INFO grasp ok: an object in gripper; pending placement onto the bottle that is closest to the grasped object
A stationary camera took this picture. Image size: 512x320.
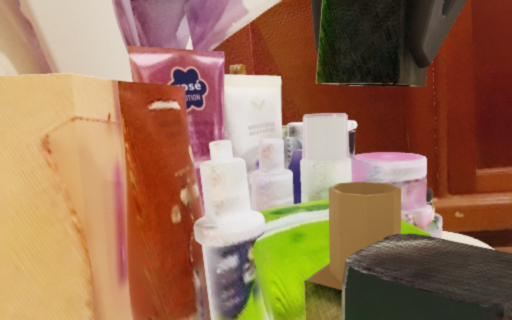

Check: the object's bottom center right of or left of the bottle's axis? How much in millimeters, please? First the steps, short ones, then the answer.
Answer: Bottom at x=372, y=84, bottle at x=364, y=188
Gap along the axis ≈ 34.3 mm
Pushed straight on, it lands at x=371, y=184
Its miss has a component of 7.7 px right
Scale that way ≈ 3.02 px/mm
Offset = 7.7 / 3.02 = 2.5 mm
=> Right, 2.5 mm
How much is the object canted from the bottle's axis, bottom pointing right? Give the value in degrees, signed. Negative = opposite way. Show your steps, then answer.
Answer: Bottom at x=372, y=84
20 mm back along its center line: x=376, y=23
If it were straight, that would be at x=372, y=23
The difference has a component of 4.4 px right
At about 3.15 px/mm, that's 4.4 / 3.15 = 1.4 mm
Its rear end leans asin(1.4 / 20) = 4° that way, so its bottom points left
=> -4
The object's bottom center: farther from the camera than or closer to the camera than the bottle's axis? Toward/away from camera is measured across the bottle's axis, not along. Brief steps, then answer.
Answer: Bottom at x=372, y=84, bottle at x=364, y=188
Gap along the axis ≈ 34.3 mm
Pushed straight on, it lands at x=371, y=184
Its miss has a component of 4.1 px farther from the camera
Scale that way ≈ 0.59 px/mm
Offset = 4.1 / 0.59 = 6.9 mm
=> Farther
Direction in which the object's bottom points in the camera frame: [-0.03, 0.99, 0.16]
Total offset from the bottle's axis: 7.3 mm
